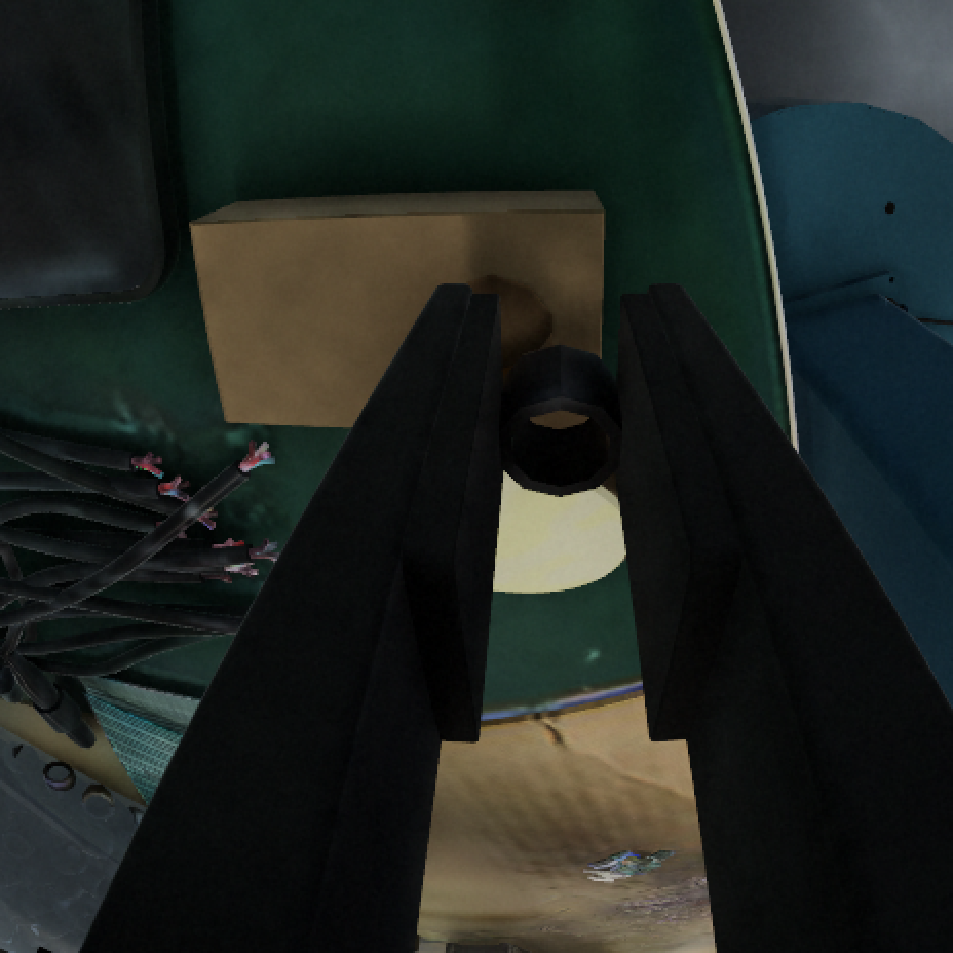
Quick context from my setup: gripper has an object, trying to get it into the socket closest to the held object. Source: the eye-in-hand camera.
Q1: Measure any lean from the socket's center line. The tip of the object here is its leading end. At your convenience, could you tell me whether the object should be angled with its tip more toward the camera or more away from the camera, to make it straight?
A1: Away

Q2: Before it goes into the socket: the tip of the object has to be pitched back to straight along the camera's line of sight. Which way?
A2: Away from the lens

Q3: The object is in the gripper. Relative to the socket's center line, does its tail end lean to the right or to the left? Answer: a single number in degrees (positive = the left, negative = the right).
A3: 0

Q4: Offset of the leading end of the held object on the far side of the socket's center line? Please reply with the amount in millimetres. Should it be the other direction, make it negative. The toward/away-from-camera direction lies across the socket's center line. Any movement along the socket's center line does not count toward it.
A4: 2.9

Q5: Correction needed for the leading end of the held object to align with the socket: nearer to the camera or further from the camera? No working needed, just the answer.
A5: Nearer
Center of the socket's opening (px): (493, 333)
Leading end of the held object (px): (559, 394)
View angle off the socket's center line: 22 degrees
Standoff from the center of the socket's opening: 12.0 mm
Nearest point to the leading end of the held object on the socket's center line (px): (487, 370)
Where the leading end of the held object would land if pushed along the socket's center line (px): (556, 355)
